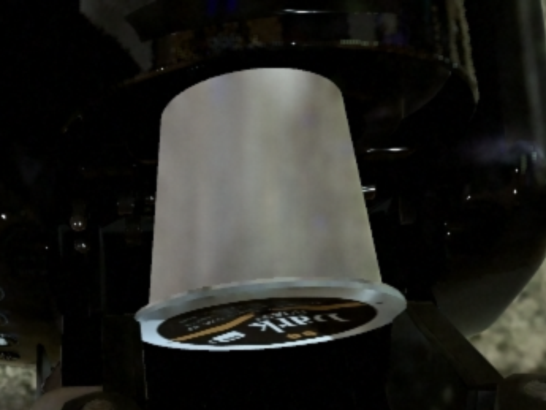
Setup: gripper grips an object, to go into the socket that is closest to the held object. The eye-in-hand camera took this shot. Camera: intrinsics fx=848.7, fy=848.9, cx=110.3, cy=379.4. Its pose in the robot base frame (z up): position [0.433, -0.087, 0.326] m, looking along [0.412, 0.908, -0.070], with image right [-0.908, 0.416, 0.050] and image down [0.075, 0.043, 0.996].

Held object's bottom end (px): [250, 114]
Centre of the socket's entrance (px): [261, 141]
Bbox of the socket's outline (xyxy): [163, 101, 365, 173]
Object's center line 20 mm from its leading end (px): [257, 209]
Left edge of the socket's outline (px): [162, 152]
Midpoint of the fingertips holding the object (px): [259, 347]
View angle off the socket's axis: 71 degrees
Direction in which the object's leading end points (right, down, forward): [-0.04, -0.99, 0.16]
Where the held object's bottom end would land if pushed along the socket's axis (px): [248, 93]
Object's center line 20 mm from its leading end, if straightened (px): [256, 212]
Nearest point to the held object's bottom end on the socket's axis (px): [262, 159]
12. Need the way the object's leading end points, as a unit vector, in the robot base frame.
[0.03, 0.08, -1.00]
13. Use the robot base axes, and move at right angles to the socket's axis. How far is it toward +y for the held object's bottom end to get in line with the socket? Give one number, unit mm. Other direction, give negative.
29.2
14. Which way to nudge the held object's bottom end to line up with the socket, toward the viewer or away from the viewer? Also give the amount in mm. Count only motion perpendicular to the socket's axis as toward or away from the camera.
29.5 mm away
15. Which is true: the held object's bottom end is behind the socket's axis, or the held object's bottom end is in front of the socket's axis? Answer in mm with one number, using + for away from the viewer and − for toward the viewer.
-29.5
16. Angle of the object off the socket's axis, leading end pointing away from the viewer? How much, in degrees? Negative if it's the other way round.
5
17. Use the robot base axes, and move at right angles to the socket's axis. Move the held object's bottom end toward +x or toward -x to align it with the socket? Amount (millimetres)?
5.0 mm +x
